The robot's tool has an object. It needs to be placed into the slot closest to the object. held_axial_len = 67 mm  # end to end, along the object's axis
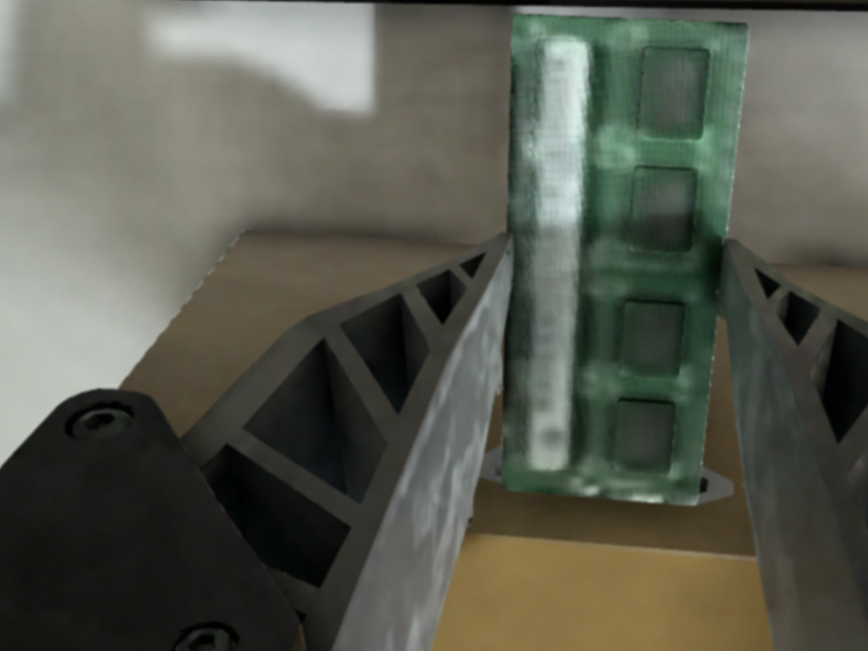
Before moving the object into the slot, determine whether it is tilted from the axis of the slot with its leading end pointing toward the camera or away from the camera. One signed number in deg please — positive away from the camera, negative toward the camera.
-9.2

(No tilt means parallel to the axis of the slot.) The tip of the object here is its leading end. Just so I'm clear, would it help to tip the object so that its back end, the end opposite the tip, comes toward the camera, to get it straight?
Yes

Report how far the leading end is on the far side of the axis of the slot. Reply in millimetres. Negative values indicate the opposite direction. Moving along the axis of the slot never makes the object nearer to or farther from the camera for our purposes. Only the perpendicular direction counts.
-12
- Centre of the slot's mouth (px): (600, 474)
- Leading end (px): (598, 496)
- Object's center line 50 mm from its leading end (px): (621, 156)
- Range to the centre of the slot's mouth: 15.5 cm
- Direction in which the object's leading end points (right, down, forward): [-0.03, 0.93, 0.36]
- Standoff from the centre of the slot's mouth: 6 mm
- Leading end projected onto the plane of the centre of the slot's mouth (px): (595, 529)
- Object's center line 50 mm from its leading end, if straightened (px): (620, 177)
